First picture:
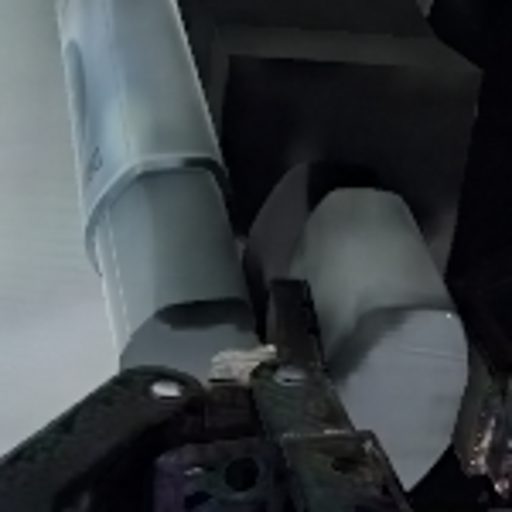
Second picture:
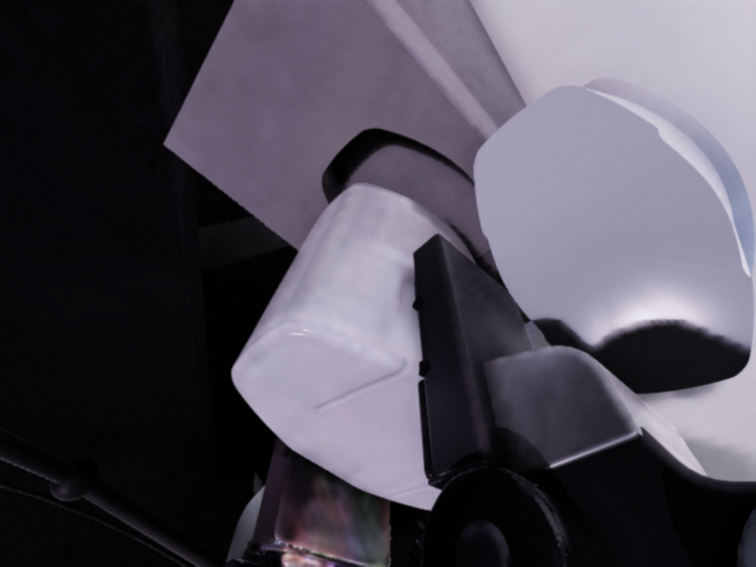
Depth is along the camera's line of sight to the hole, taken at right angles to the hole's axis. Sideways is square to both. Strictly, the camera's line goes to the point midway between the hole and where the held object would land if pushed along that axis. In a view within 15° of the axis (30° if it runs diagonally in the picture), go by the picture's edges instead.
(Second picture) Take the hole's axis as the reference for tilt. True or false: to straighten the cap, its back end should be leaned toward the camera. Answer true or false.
false
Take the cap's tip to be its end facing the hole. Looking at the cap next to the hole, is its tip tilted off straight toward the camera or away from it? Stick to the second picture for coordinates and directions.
Its tip is tilted off away from the camera.
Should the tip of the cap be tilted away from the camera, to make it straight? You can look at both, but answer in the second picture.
No
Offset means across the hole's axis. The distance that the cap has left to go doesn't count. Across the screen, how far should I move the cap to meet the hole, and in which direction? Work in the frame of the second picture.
0.8 mm to the right
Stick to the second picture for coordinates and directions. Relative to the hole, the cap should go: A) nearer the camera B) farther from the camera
A
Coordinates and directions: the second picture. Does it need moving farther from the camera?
No.
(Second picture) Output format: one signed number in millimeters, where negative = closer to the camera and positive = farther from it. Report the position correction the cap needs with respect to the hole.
-4.7
